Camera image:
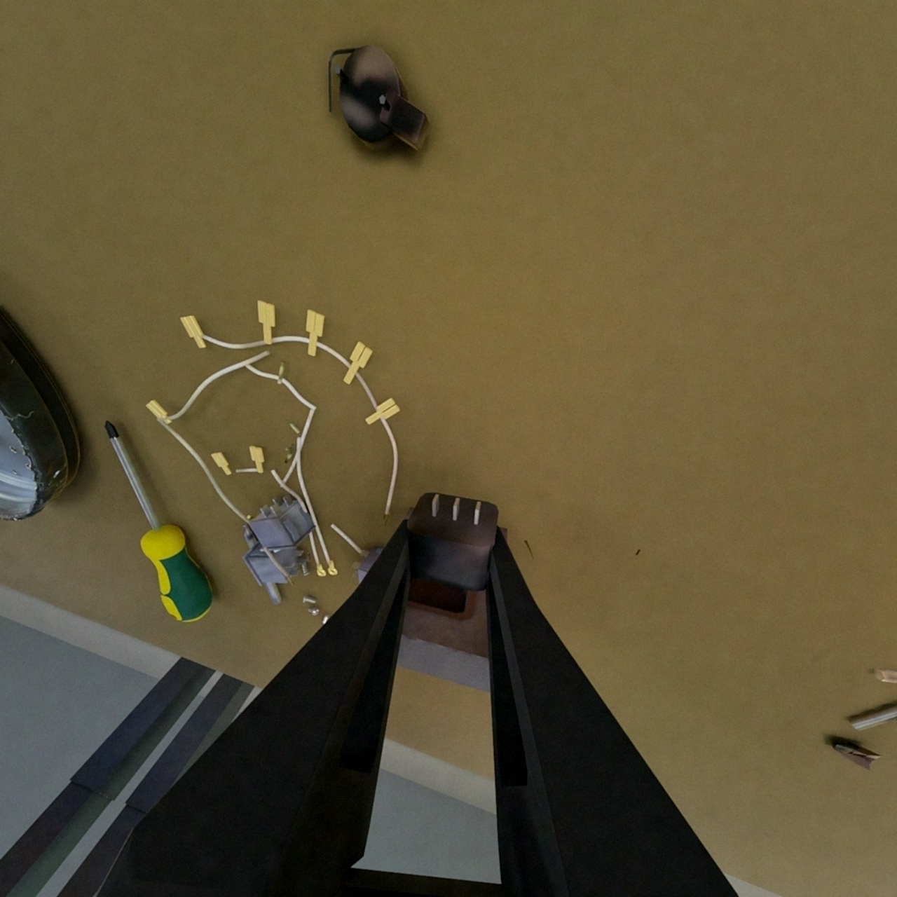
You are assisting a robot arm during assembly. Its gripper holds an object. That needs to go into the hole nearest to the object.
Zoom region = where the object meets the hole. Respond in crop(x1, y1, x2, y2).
crop(350, 470, 640, 760)
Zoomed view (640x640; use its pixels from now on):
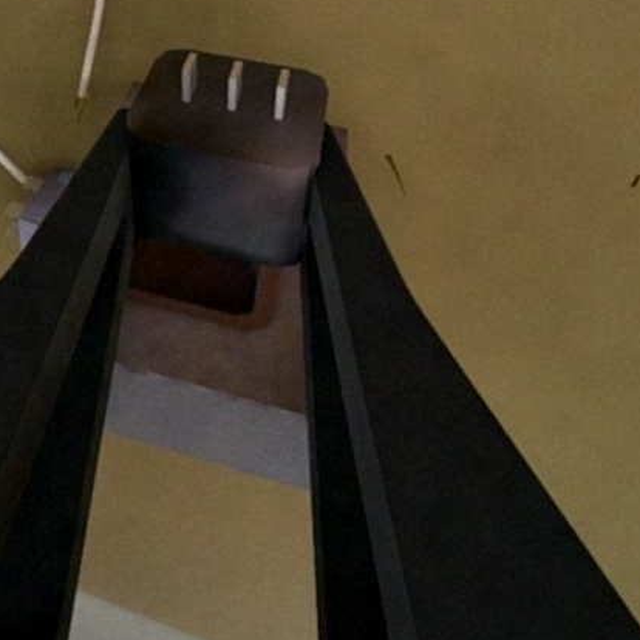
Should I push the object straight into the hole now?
No. Swing the object's back end 6° to the right, pivoting on its leading end. Turn it 3° anticlockwise, as seen from its back end. Move the object 5 mm to the left and 15 mm away from the viewer. Then guide it straight in.
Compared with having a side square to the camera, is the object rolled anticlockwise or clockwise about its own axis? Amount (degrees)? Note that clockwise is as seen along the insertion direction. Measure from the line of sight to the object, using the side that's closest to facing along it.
clockwise, 11°
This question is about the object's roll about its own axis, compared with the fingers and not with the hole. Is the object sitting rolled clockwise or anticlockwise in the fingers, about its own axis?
clockwise
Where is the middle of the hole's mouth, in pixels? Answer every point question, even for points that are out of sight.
(193, 248)
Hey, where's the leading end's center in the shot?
(226, 197)
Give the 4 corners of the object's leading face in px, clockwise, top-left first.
(165, 135), (318, 166), (303, 274), (124, 231)
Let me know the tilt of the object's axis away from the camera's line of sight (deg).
39°
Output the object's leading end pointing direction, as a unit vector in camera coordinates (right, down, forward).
[-0.02, 0.87, 0.50]
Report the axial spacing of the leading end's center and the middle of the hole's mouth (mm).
36 mm
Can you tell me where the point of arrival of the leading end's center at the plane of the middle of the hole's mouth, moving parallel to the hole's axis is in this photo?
(204, 320)
